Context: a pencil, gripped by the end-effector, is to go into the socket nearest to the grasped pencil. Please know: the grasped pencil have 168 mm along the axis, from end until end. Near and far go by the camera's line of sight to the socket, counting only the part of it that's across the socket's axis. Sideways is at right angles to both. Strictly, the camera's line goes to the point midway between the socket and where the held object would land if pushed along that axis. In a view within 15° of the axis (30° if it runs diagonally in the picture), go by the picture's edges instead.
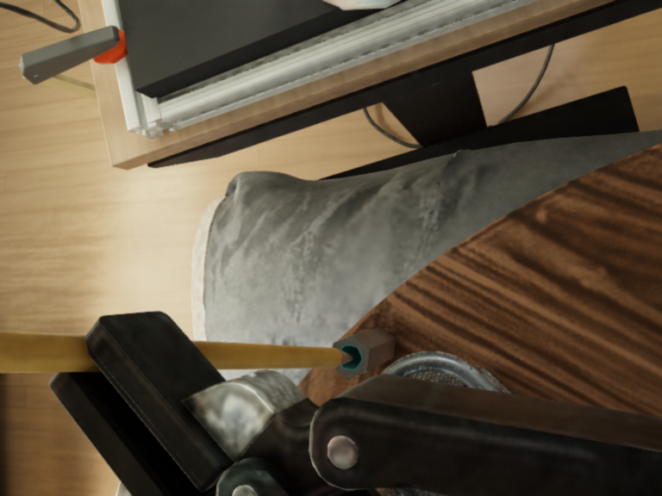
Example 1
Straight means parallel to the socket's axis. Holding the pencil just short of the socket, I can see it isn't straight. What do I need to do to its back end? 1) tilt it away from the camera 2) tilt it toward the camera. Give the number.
2

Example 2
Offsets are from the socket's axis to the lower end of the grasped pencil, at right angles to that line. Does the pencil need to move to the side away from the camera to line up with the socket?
Yes

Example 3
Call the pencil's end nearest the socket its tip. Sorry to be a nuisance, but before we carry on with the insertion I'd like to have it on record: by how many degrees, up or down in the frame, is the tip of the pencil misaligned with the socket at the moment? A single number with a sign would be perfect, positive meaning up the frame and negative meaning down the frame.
-9°
